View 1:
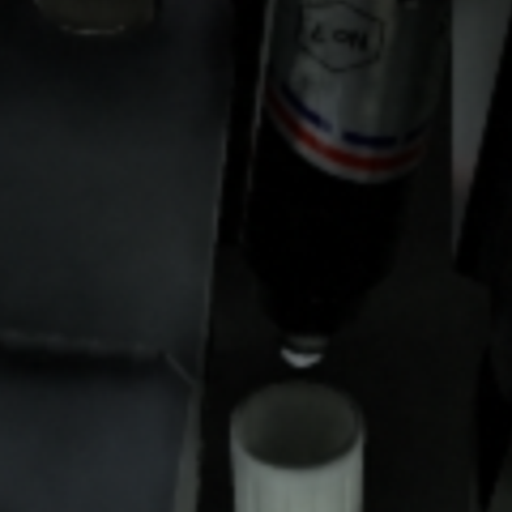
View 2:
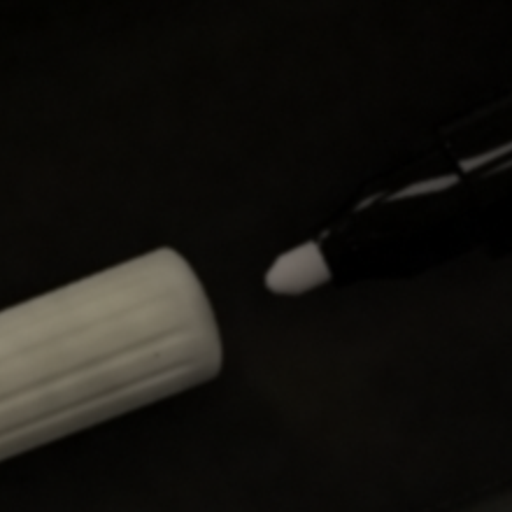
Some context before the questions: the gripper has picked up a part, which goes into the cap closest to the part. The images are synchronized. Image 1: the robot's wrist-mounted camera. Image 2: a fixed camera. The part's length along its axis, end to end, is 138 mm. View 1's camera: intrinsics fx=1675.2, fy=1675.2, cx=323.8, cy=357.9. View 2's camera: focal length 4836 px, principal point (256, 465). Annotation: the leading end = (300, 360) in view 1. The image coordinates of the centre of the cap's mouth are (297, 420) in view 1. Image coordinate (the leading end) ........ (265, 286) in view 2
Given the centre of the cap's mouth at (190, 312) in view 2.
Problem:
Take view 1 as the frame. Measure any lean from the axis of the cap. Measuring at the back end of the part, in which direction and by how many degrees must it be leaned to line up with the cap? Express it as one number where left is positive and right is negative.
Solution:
+4.9°
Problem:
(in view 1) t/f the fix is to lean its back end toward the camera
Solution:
false
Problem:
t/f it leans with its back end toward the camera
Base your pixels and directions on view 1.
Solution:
true
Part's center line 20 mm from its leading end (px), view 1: (318, 240)
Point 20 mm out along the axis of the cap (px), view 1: (295, 268)
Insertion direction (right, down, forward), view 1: [0.00, 0.74, 0.67]
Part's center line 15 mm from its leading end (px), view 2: (403, 220)
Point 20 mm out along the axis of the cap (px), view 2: (368, 242)
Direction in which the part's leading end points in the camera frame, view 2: [-0.90, 0.43, -0.06]
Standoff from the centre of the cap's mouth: 8 mm
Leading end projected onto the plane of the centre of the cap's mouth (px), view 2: (192, 315)
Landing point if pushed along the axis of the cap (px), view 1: (300, 420)
